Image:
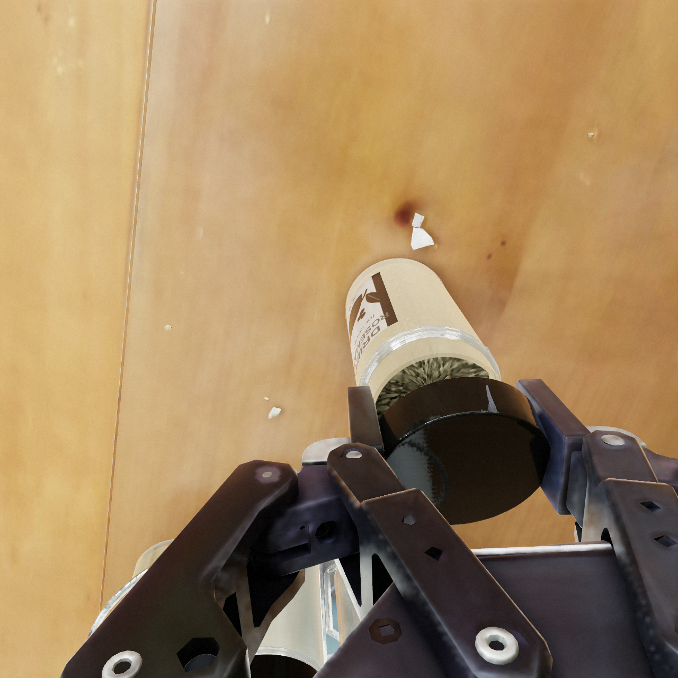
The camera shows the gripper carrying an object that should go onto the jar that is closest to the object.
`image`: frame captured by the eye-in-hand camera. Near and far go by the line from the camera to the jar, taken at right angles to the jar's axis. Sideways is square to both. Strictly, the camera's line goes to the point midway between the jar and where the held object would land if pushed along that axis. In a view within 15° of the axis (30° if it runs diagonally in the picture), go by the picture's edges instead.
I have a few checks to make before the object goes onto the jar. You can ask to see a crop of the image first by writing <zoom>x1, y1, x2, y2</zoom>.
<zoom>250, 280, 570, 600</zoom>
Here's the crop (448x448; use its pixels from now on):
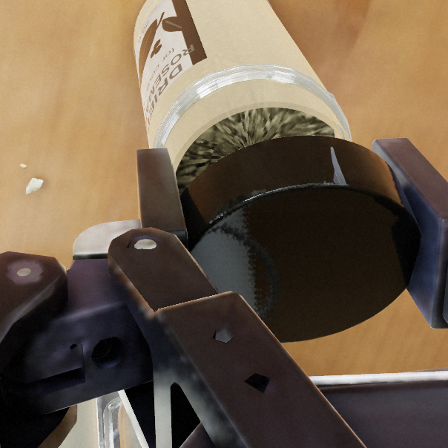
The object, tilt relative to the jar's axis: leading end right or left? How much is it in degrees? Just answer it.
right, 5 degrees
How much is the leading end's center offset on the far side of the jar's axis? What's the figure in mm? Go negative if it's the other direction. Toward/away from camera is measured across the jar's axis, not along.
3
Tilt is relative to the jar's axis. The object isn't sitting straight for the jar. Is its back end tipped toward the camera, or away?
Away
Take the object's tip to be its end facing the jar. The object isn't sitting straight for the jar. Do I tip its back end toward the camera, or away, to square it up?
Toward
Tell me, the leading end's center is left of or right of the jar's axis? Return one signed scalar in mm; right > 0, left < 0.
2
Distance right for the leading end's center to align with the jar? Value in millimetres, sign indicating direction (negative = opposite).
-2
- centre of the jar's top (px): (264, 190)
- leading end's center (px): (285, 220)
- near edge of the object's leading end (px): (252, 143)
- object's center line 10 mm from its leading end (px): (297, 261)
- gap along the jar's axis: 7 mm
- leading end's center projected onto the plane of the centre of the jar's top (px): (277, 200)
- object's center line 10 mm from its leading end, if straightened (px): (297, 251)
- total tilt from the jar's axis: 14 degrees
